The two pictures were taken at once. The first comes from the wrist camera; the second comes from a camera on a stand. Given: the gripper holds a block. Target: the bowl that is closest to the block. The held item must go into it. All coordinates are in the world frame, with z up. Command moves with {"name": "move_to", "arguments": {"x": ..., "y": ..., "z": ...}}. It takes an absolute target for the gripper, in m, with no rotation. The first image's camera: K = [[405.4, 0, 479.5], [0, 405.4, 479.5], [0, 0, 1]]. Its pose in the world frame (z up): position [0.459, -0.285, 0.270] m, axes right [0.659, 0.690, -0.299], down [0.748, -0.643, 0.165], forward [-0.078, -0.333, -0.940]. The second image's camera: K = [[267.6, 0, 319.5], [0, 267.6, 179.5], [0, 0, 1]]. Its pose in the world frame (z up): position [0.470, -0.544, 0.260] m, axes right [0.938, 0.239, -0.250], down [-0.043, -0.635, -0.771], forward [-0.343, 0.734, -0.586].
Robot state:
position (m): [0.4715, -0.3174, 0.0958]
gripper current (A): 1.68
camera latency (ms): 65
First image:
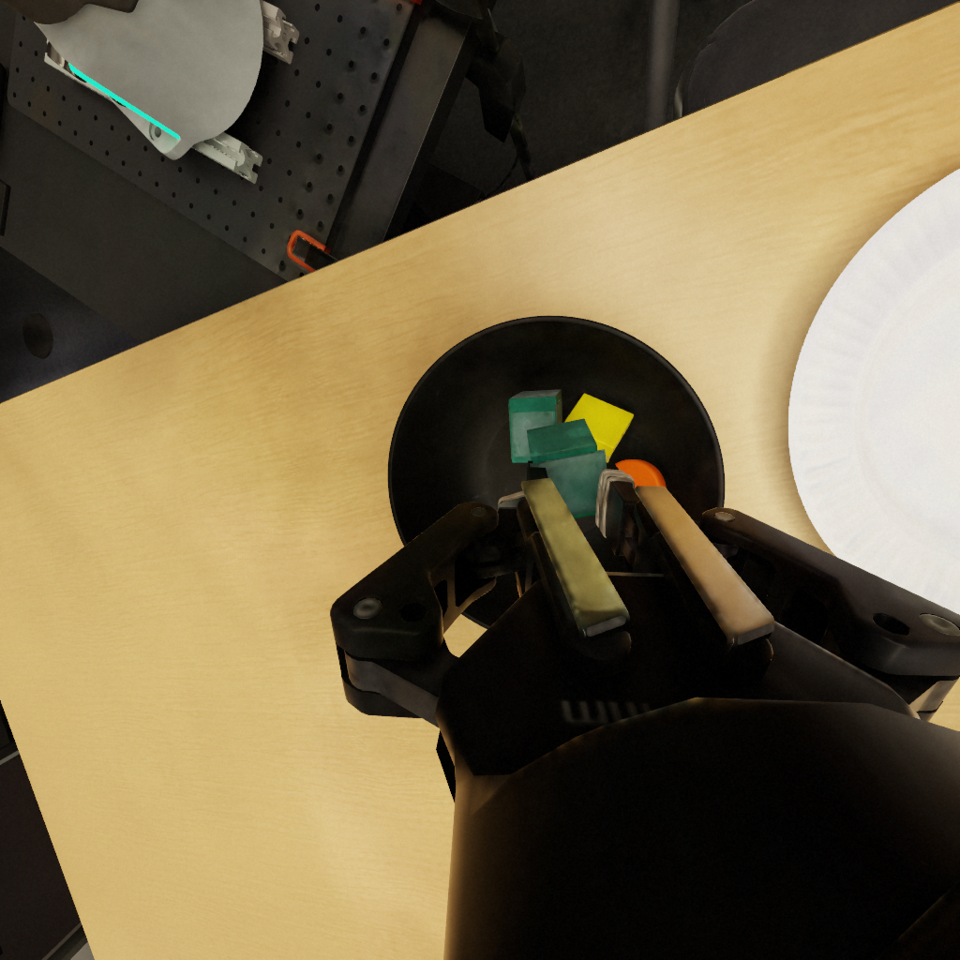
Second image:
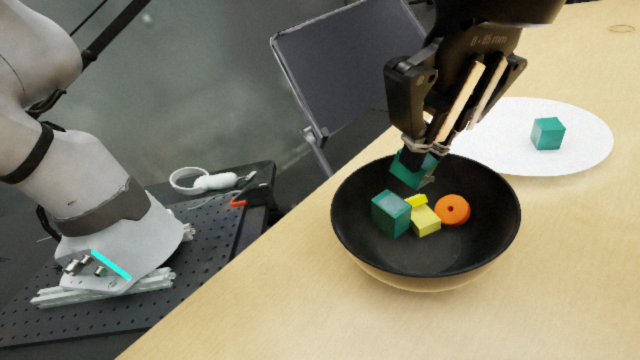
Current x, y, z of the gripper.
[0.4715, -0.3174, 0.0958]
